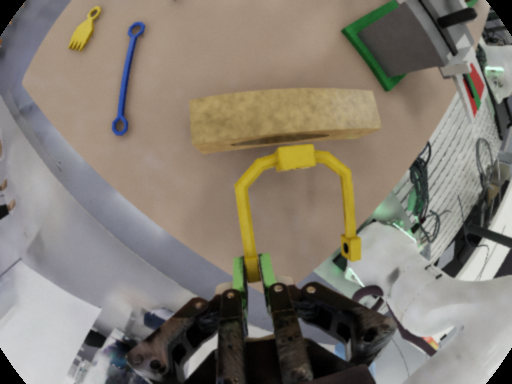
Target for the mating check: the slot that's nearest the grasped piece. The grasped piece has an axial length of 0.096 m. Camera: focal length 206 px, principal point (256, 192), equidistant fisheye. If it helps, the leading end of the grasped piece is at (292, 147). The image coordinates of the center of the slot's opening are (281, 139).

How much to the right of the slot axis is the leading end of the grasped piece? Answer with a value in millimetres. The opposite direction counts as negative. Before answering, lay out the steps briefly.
Leading end at (292, 147), slot at (281, 139)
Gap along the axis ≈ 10.5 mm
Pushed straight in, it lands at (290, 134)
Its miss has a component of 8.9 px to the right
Scale that way ≈ 1.26 px/mm
Offset = 8.9 / 1.26 = 7.1 mm
Answer: 7.1
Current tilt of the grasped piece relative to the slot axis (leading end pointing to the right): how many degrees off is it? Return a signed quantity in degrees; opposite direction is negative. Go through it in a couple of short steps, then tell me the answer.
Leading end at (292, 147)
50 mm back along its center line: (300, 213)
If it were straight, that would be at (301, 213)
The difference has a component of 0.4 px to the left
At about 1.31 px/mm, that's 0.4 / 1.31 = 0.3 mm
Its back end leans asin(0.3 / 50) = 0° that way
Answer: 0
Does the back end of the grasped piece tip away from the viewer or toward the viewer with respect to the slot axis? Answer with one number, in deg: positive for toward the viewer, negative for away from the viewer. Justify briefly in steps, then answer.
If it were straight, the grasped piece would be seen about 80° from end-on
It's seen about 82° from end-on
Its back end leans 82 - 80 = 2° away from the viewer, so its leading end points toward the viewer
Answer: -2
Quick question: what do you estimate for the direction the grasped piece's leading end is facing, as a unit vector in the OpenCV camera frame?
[-0.13, -0.99, -0.04]
